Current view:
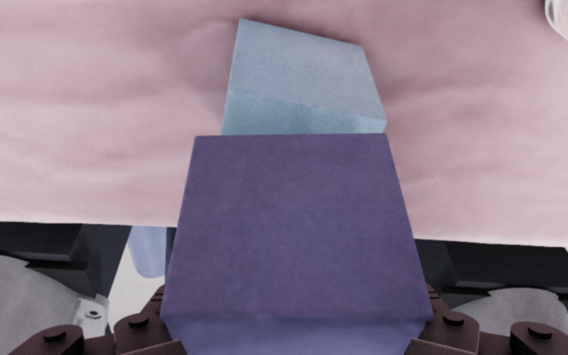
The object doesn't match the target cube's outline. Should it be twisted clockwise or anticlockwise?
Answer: clockwise

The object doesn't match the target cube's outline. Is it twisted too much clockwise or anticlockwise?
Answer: anticlockwise

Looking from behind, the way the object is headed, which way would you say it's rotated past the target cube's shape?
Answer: Counterclockwise.

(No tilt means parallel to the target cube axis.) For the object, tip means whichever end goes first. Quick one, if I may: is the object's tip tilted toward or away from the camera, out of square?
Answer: Toward

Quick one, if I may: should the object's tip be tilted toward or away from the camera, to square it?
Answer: Away
